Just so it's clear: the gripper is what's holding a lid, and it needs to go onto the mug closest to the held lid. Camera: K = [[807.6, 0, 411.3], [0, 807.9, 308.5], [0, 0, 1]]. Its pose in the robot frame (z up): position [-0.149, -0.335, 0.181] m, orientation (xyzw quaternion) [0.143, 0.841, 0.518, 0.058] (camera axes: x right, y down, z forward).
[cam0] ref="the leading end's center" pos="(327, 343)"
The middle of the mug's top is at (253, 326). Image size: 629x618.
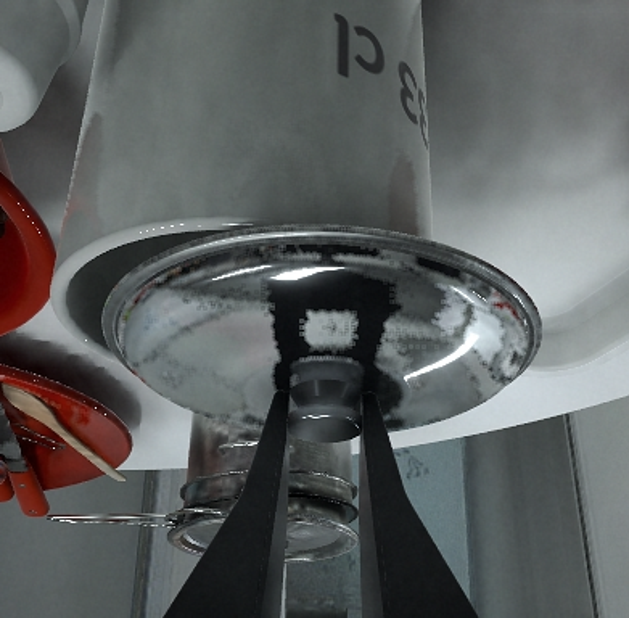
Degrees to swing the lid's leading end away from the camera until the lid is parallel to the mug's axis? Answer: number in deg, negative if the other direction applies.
-1.2
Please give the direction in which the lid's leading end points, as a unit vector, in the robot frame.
[-0.02, 0.03, -1.00]
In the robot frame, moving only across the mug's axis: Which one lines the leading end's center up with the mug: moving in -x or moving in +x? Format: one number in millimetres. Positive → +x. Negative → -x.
13.1
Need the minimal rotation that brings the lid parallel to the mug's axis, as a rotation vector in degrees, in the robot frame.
[-2, -1, 0]
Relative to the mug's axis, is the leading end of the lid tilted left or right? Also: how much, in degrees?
Right, 1.9°
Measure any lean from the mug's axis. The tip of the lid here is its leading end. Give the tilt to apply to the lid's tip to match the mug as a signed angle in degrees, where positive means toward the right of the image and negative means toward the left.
-1.9°
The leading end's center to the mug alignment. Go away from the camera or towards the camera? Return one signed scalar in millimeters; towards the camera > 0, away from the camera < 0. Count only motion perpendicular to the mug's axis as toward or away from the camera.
3.7
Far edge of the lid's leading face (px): (319, 419)
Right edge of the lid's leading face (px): (533, 352)
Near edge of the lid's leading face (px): (341, 221)
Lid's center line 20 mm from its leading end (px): (324, 428)
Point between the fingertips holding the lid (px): (329, 409)
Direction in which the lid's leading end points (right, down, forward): [-0.02, -0.88, 0.48]
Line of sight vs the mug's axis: 64.0°
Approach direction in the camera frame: [-0.05, -0.89, 0.46]
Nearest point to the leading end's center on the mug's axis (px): (252, 334)
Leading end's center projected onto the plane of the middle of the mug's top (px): (327, 335)
